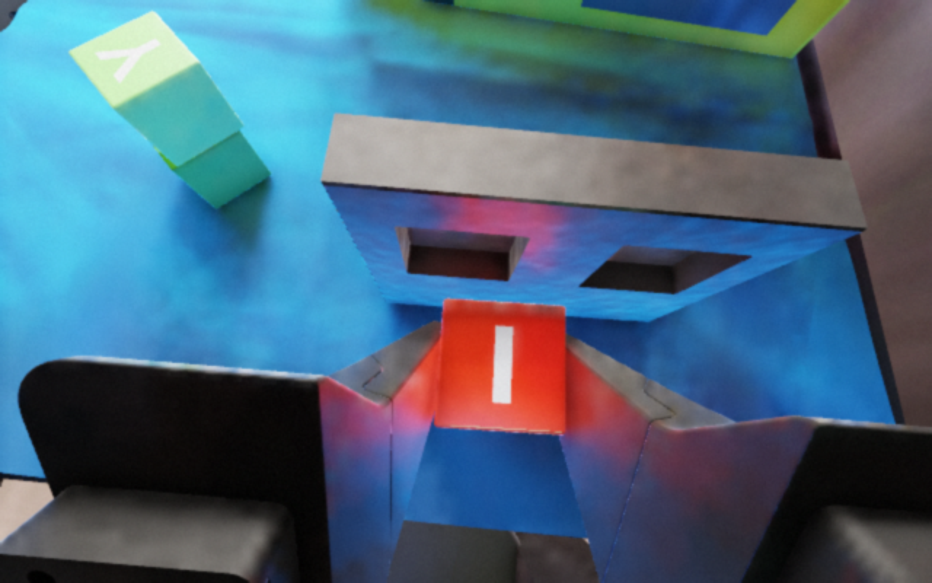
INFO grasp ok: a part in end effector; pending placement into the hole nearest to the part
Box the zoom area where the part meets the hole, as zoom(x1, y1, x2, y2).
zoom(320, 130, 760, 570)
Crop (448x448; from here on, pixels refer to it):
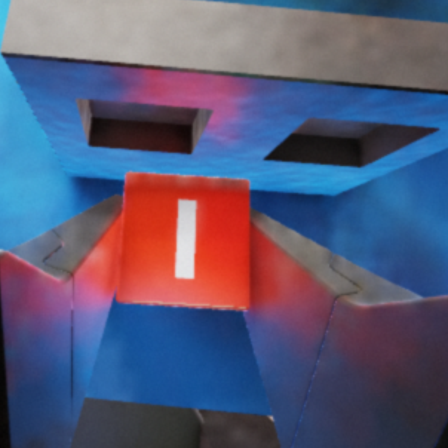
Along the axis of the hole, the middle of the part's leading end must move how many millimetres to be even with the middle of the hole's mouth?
15.5 mm
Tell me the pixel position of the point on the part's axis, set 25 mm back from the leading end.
(177, 279)
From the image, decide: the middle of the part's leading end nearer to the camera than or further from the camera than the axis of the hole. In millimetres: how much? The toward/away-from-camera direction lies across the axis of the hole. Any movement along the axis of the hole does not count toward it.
Further, 0.4 mm
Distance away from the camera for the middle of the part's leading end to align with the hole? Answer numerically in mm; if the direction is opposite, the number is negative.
-0.4
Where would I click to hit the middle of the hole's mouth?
(142, 130)
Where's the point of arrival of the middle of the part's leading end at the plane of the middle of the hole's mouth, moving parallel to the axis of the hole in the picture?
(183, 133)
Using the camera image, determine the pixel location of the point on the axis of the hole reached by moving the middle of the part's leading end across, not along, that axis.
(138, 182)
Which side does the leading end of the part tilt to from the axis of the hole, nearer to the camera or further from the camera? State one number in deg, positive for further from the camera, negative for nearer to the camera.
-4
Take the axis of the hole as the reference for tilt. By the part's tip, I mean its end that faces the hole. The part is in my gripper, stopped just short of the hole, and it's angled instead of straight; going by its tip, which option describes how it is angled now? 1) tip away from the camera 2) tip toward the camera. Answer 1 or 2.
2
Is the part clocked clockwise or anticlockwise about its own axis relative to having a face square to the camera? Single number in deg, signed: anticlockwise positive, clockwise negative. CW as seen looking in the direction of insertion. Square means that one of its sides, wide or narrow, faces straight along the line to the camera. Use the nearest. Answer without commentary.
-5
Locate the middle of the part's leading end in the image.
(181, 185)
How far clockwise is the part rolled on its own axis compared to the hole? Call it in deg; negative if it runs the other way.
-2
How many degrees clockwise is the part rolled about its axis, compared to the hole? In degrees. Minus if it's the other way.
-2
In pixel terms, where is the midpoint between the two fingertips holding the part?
(171, 217)
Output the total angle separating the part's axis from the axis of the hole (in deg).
4°
